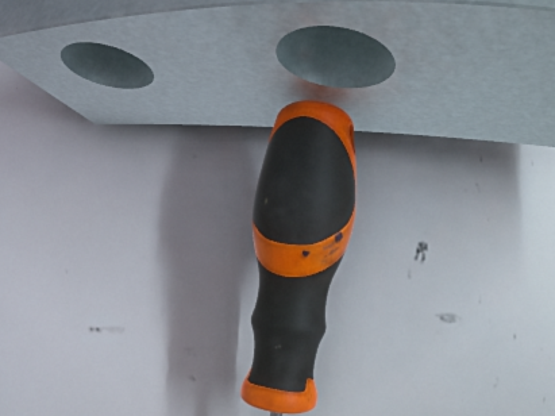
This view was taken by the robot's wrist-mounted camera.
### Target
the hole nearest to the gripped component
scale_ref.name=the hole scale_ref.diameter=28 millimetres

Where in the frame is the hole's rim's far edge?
[330, 86]
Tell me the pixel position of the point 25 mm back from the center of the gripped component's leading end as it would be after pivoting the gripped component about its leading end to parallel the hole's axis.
[303, 192]
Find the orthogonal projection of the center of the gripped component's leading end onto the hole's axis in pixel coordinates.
[334, 65]
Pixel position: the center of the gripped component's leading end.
[317, 103]
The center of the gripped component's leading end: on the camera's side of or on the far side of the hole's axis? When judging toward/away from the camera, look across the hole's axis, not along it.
far side
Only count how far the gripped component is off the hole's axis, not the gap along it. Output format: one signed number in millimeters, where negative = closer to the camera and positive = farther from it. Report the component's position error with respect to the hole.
22.0
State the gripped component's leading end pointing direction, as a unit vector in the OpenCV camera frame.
[0.14, -0.99, 0.05]
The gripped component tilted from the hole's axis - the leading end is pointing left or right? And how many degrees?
1 deg left
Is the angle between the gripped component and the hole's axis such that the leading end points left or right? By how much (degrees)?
1 deg left
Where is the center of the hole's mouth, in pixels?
[335, 59]
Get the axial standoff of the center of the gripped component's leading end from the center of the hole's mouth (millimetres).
1.6
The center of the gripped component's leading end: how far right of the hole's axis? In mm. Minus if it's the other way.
-2.8
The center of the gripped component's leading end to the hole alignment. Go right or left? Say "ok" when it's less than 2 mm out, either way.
right
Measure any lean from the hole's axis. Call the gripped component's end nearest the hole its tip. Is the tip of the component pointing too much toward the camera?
Yes
